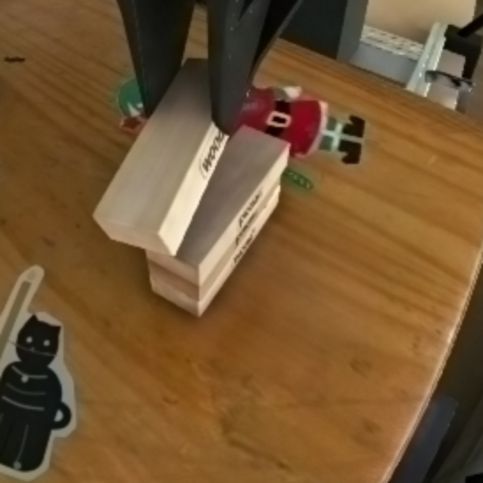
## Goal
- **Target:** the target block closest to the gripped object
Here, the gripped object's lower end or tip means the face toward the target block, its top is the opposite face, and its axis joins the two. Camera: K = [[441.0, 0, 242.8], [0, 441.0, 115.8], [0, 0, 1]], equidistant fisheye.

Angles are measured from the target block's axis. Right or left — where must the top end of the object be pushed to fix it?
It must be pushed to the right.
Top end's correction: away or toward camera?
away
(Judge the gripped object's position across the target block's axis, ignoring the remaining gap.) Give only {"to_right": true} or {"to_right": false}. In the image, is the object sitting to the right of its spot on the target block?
{"to_right": false}
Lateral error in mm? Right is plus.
-14.1 mm
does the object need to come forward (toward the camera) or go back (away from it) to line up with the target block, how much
back, 6.0 mm
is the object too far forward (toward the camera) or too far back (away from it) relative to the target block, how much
too far forward, 6.0 mm
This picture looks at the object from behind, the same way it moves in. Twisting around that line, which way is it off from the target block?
Counterclockwise.
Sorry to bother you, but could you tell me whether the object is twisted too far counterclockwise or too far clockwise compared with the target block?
Counterclockwise
